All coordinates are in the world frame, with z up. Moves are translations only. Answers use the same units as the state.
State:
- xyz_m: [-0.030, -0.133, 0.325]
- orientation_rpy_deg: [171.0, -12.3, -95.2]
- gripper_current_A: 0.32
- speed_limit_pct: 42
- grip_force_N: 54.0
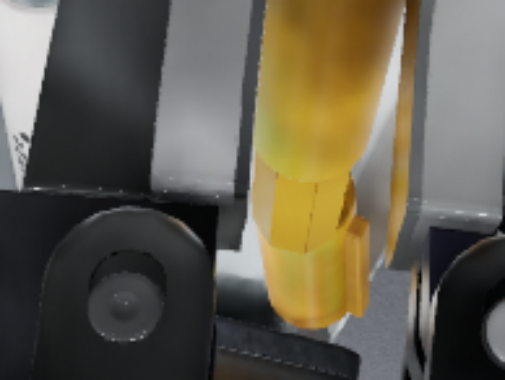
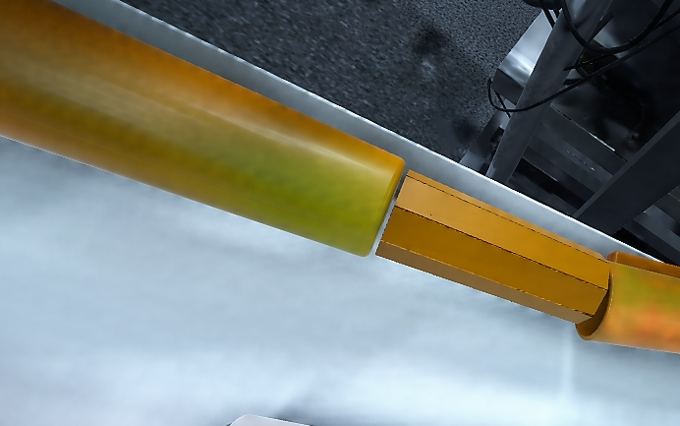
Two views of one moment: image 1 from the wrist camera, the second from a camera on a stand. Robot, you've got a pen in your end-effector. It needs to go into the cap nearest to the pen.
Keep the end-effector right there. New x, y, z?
[-0.030, -0.133, 0.325]
